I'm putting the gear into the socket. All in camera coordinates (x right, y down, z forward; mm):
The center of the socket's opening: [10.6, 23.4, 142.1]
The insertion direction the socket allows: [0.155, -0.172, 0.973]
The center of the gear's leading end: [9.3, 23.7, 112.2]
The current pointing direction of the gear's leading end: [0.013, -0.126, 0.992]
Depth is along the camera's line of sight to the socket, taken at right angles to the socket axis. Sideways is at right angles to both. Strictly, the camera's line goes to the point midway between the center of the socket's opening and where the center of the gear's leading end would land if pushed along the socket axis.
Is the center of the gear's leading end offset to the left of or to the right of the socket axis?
right

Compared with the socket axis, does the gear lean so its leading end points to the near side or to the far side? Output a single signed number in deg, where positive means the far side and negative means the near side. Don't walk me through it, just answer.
4

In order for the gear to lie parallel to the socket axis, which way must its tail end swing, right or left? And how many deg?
left, 7°

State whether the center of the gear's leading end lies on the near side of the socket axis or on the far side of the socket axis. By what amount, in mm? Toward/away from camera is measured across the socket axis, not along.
near side, 5.5 mm
